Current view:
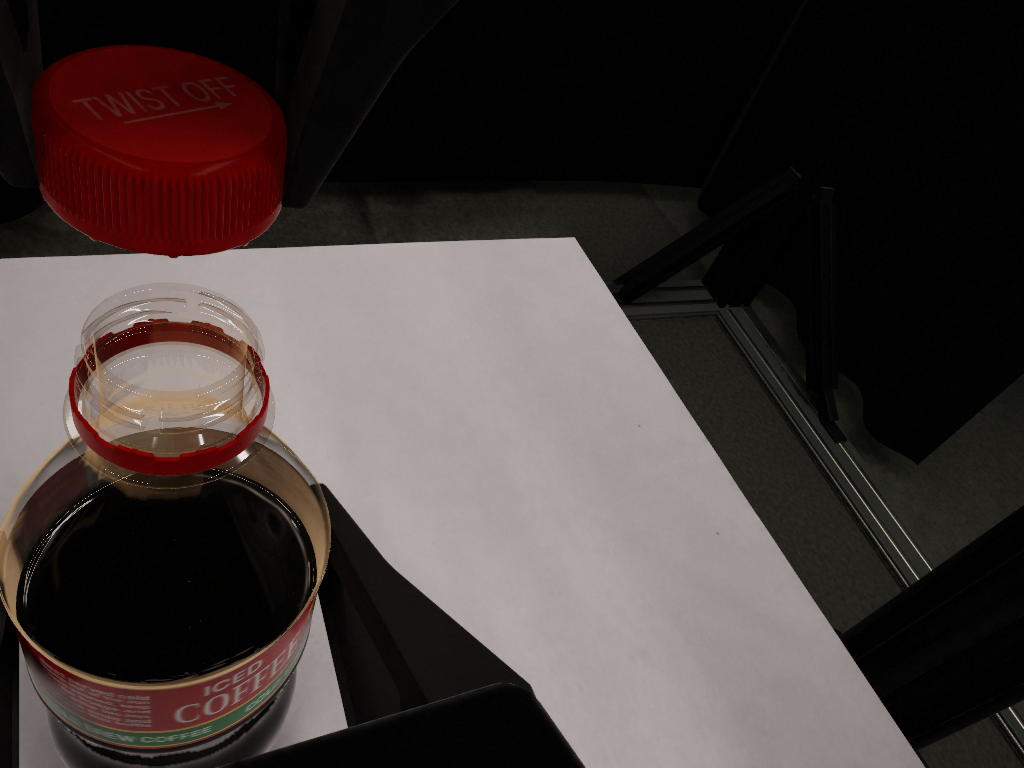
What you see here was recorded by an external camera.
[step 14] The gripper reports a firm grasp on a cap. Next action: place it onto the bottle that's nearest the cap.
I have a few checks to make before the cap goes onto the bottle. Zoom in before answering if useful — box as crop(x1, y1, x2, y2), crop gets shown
crop(0, 120, 420, 540)
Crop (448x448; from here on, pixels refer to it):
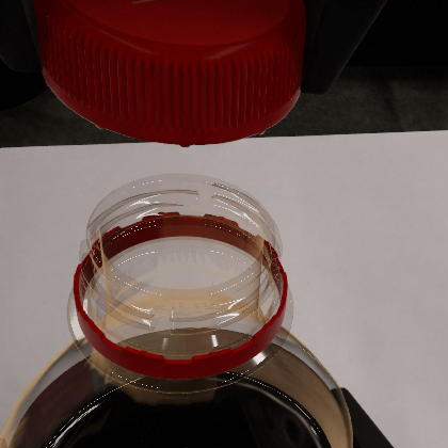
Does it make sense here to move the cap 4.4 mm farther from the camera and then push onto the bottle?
Not yet. That move goes the wrong way. Move the cap 4.4 mm closer to the camera. Then guide it straight on.
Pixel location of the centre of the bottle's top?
[184, 230]
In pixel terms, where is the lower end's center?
[178, 69]
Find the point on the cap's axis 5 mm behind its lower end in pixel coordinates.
[177, 35]
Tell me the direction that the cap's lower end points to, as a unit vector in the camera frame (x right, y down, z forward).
[-0.30, 0.65, 0.70]
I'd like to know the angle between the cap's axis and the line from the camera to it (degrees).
54 degrees
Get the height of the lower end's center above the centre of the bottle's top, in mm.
24.7 mm
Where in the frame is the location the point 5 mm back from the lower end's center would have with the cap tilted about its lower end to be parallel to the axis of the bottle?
[177, 35]
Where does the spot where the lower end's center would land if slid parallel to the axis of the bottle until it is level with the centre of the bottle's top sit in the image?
[181, 208]
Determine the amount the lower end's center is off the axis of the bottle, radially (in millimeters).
4.4 mm
